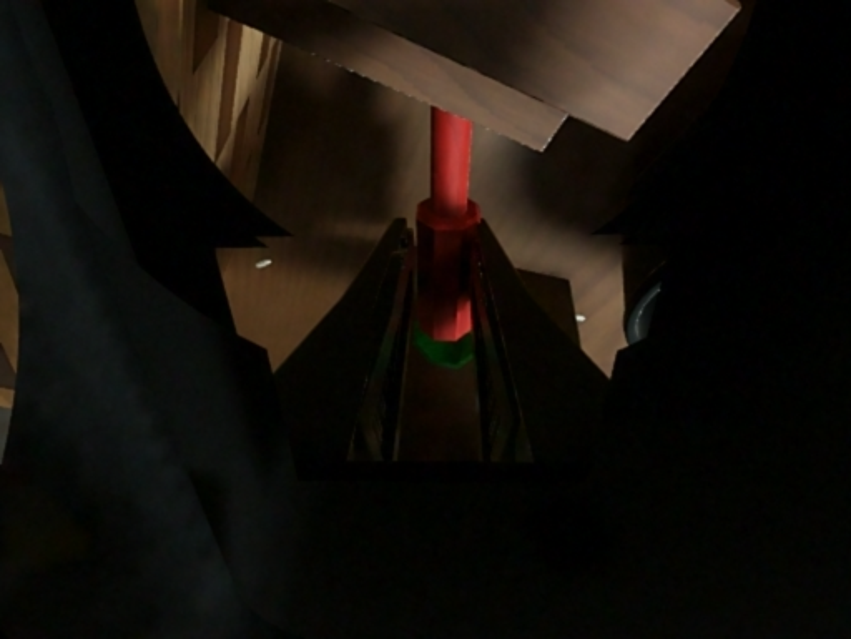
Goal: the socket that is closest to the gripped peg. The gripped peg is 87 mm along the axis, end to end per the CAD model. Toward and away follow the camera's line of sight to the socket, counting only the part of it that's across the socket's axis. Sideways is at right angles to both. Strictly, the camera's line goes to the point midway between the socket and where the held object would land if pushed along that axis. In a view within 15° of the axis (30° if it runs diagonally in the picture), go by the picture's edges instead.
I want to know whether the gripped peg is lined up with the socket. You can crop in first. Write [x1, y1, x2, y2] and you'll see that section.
[380, 130, 640, 390]
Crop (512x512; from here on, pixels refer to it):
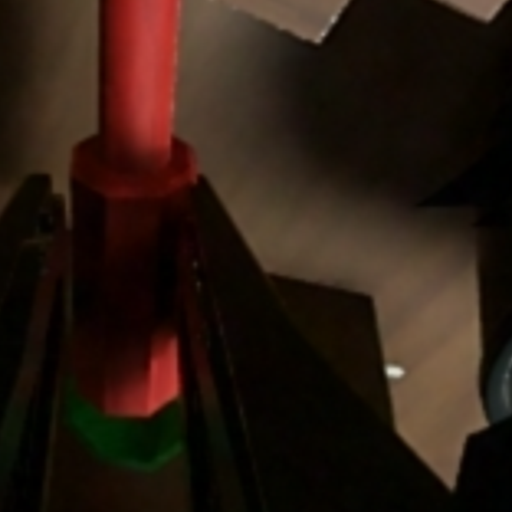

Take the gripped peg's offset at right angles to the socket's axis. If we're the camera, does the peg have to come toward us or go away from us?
away from us

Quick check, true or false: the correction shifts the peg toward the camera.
False

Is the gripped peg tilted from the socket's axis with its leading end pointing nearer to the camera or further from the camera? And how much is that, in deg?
nearer, 1.9°

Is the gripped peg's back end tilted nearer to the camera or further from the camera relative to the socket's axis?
further

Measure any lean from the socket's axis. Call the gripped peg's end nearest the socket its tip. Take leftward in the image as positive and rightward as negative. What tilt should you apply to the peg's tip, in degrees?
16.8°

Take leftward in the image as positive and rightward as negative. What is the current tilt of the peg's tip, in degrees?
-16.8°

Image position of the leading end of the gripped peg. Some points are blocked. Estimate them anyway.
(125, 381)

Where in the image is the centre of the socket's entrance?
(127, 412)

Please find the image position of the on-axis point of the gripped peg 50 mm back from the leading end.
(137, 35)

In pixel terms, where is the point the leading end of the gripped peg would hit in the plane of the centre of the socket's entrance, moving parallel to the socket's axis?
(111, 410)

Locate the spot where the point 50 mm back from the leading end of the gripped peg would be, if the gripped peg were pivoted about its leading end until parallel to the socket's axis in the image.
(270, 88)

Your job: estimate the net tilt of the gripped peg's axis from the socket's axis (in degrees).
16.9°

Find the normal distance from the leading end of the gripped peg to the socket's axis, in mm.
2.3 mm
